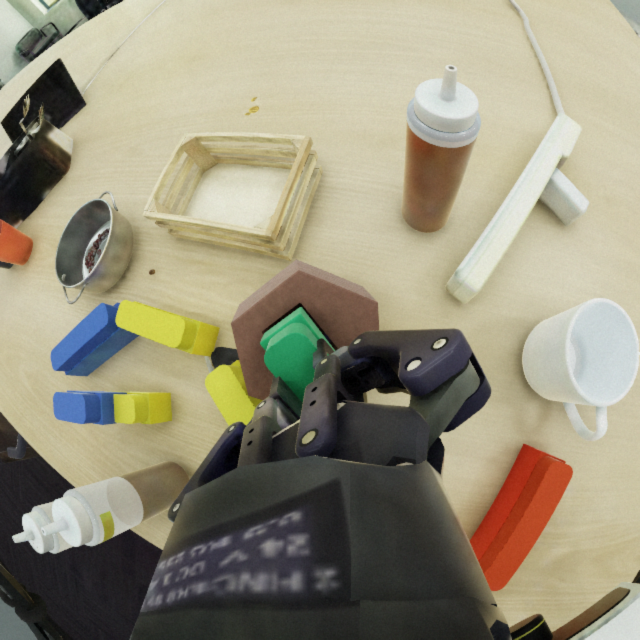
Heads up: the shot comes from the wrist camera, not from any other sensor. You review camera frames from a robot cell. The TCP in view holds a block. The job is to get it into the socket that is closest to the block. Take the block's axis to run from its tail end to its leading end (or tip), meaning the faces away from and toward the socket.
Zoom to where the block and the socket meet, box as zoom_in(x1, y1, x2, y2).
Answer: zoom_in(260, 270, 420, 430)
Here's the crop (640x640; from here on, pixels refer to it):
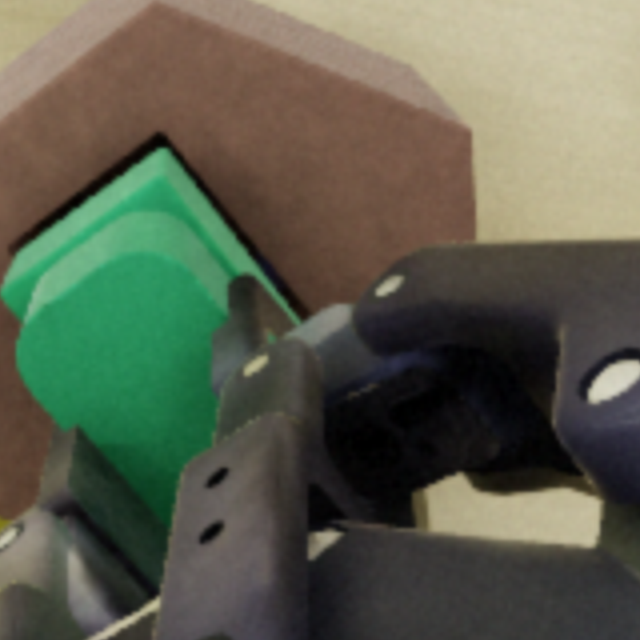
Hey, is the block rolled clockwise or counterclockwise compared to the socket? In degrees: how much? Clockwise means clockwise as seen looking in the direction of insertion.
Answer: 1 deg clockwise
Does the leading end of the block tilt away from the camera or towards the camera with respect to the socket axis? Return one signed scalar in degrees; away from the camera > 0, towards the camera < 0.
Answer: +5
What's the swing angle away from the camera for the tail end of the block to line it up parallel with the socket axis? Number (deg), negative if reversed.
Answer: +5
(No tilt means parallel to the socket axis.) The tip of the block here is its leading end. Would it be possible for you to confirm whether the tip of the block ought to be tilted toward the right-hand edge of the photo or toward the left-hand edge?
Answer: It ought to be tilted toward the left-hand edge.
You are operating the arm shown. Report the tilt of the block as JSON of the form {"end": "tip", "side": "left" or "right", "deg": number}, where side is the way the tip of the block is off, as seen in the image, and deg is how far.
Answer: {"end": "tip", "side": "right", "deg": 3}
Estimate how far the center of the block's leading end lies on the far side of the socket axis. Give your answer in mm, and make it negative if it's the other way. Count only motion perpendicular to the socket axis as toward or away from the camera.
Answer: -0.7
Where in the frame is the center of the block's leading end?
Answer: [203, 348]
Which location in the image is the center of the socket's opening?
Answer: [200, 328]
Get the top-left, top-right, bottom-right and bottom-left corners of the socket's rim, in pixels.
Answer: [4, 248], [160, 129], [381, 400], [235, 500]
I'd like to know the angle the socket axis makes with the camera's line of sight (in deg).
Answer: 26
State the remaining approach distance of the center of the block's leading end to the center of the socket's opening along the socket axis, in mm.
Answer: 9.1 mm
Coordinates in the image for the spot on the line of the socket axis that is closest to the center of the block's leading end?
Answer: [204, 351]
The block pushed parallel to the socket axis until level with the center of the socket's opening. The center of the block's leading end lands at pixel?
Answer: [199, 324]
